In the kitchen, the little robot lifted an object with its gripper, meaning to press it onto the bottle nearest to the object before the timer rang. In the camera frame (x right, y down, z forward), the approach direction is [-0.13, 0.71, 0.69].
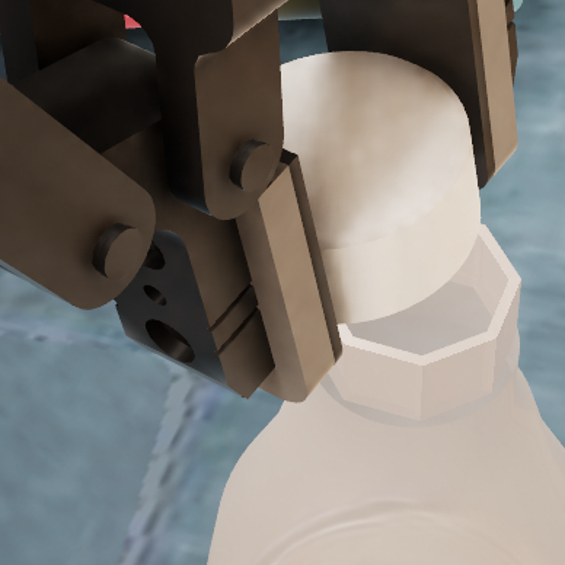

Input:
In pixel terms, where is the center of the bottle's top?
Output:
[416, 282]
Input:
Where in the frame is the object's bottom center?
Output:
[350, 221]
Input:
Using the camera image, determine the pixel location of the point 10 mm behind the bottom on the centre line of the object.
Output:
[338, 164]
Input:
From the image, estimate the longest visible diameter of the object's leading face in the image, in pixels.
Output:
263 px
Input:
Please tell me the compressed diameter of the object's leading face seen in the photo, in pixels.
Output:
193 px
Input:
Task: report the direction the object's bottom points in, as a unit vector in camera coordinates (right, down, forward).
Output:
[0.01, 0.70, 0.72]
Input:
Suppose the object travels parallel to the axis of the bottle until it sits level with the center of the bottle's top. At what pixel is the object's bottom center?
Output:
[349, 278]
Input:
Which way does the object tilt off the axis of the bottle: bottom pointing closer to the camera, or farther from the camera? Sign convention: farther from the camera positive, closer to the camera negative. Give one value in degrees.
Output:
0.6
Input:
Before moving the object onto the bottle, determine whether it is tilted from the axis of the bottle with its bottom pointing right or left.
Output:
Right
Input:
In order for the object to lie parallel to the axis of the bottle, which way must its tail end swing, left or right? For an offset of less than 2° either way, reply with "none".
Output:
Right
